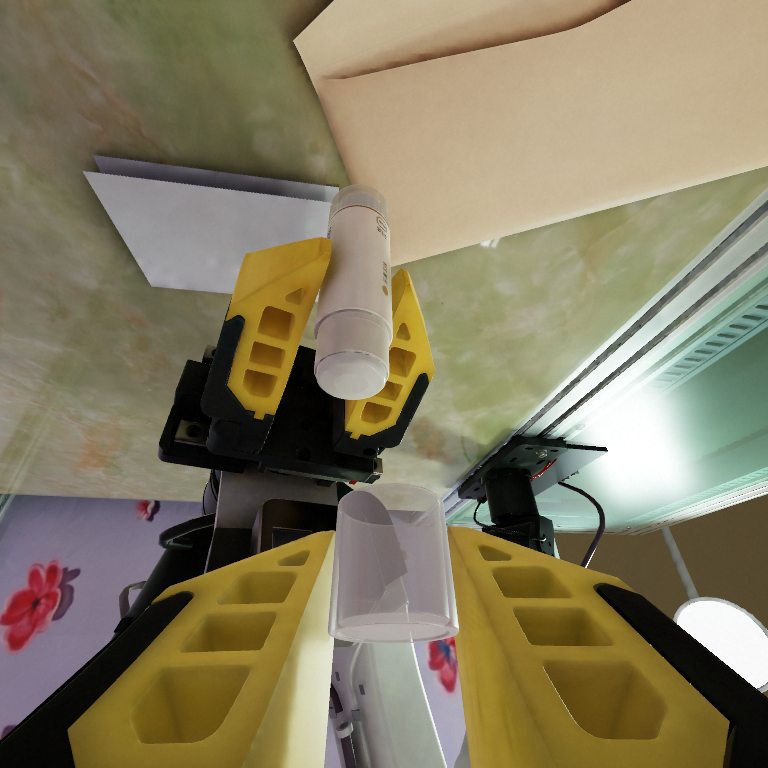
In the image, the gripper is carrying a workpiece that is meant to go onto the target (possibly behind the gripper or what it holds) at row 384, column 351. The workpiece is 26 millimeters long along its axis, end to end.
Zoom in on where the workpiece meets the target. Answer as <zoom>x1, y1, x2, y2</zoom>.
<zoom>160, 330, 550, 720</zoom>
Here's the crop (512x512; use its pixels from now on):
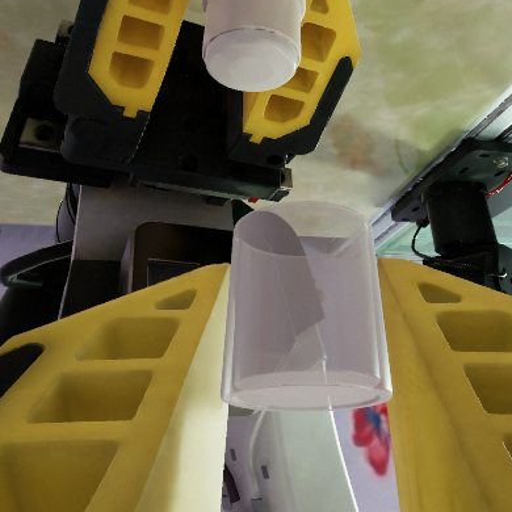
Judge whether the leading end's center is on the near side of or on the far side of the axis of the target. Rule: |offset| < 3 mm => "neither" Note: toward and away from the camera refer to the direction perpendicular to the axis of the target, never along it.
neither
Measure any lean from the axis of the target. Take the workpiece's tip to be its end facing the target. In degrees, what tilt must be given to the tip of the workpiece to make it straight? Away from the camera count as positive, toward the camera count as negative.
-6°
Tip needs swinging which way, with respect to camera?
Toward the camera.
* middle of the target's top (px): [252, 71]
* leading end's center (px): [302, 231]
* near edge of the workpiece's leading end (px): [306, 200]
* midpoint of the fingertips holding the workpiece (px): [304, 284]
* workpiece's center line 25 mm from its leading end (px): [306, 391]
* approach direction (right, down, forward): [-0.03, -0.82, 0.57]
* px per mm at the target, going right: 4.5
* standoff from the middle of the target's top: 35.8 mm
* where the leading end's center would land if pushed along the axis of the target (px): [297, 71]
